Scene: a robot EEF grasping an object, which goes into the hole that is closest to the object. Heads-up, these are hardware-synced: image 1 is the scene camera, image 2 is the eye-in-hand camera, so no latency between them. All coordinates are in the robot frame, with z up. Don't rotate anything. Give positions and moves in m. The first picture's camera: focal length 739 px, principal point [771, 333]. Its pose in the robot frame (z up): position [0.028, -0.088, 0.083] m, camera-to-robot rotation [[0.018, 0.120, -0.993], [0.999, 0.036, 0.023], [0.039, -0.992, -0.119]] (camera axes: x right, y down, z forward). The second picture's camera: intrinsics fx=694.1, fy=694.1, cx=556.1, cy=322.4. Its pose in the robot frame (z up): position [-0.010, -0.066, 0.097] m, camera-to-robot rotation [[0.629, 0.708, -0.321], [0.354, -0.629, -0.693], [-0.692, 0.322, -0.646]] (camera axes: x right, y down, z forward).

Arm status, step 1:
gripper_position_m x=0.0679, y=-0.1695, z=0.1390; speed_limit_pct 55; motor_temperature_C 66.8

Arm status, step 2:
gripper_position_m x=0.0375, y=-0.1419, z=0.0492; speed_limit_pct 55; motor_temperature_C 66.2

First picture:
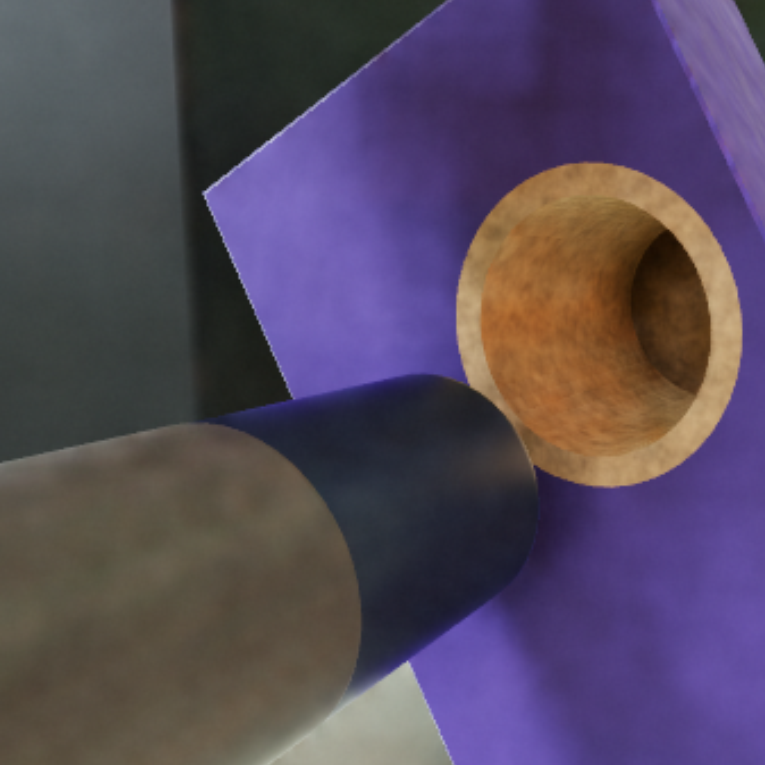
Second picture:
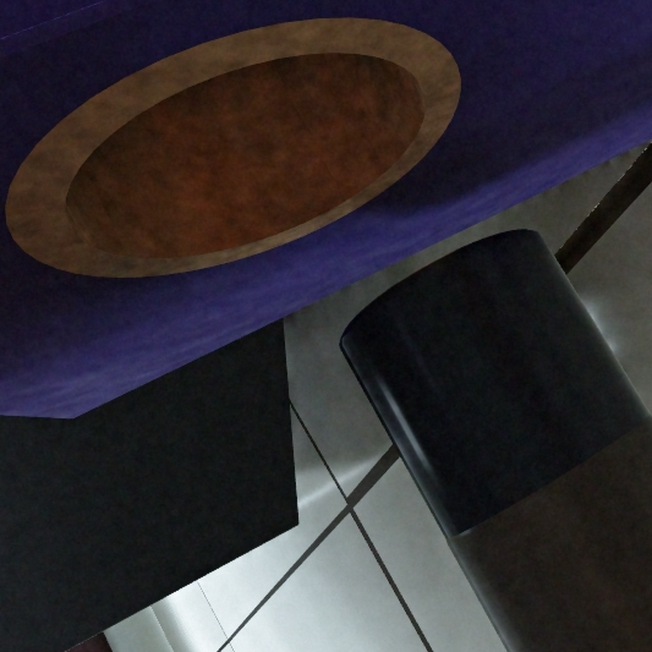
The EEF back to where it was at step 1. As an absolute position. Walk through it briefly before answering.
Now at x=0.0375, y=-0.1419, z=0.0492
Move by x=0.0304, y=-0.0276, z=0.0898
x: 0.0375 + 0.0304 = 0.0679
y: -0.1419 - 0.0276 = -0.1695
z: 0.0492 + 0.0898 = 0.1390
Final answer: x=0.0679, y=-0.1695, z=0.1390
